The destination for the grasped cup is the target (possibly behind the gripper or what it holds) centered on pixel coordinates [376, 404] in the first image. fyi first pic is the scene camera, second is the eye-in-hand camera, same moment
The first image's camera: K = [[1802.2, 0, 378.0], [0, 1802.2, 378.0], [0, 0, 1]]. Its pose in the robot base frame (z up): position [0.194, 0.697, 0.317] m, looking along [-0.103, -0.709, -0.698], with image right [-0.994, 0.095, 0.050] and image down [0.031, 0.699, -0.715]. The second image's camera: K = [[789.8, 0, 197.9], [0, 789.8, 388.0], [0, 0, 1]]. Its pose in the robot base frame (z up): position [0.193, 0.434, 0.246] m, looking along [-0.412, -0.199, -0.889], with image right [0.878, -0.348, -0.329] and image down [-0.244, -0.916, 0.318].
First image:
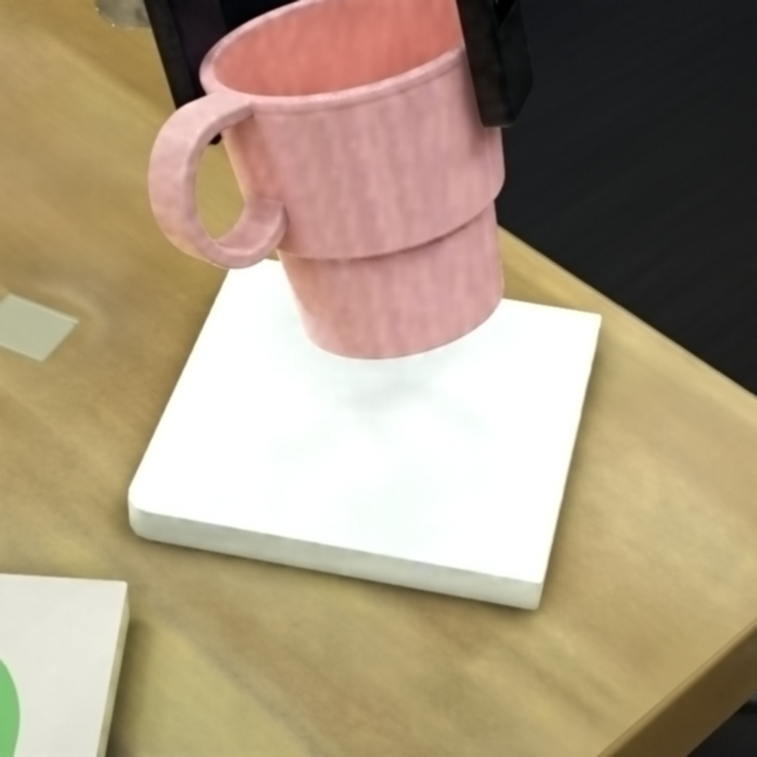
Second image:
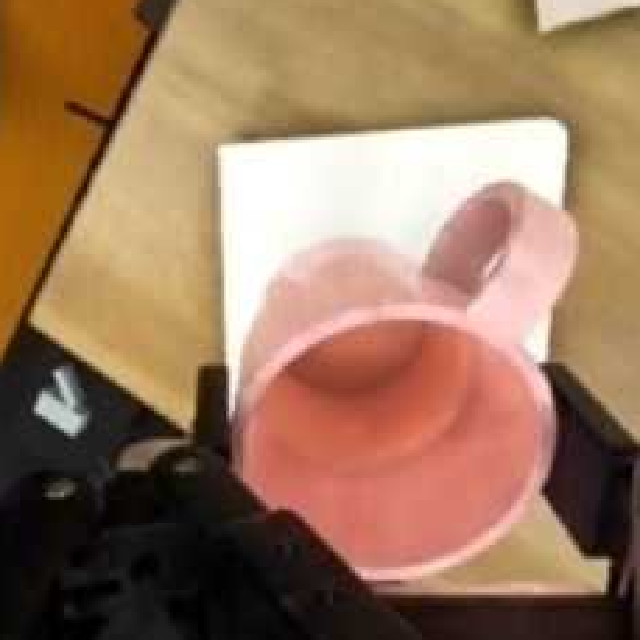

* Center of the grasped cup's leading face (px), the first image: (403, 306)
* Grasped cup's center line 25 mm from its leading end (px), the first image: (381, 209)
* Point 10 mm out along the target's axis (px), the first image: (378, 374)
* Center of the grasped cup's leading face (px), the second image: (344, 321)
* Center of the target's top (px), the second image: (376, 292)
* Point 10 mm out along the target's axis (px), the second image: (372, 300)
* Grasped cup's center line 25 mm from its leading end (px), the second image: (358, 363)
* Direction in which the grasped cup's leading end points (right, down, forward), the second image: [0.03, -0.47, 0.88]
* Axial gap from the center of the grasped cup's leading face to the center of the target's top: 31.6 mm
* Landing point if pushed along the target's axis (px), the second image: (361, 296)
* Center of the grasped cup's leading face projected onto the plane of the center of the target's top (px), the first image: (395, 404)
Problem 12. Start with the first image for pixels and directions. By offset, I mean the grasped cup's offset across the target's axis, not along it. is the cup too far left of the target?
no
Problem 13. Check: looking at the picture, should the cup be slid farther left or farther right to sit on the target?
Farther left
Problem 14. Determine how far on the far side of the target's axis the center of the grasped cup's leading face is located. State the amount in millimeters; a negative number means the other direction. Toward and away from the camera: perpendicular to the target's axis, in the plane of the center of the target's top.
0.3
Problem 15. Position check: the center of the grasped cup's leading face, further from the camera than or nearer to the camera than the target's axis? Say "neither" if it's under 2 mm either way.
neither
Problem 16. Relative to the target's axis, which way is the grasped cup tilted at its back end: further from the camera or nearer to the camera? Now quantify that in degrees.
12° further
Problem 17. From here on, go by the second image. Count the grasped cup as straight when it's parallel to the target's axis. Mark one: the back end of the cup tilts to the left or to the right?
right
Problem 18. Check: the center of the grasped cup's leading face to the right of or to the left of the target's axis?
Left
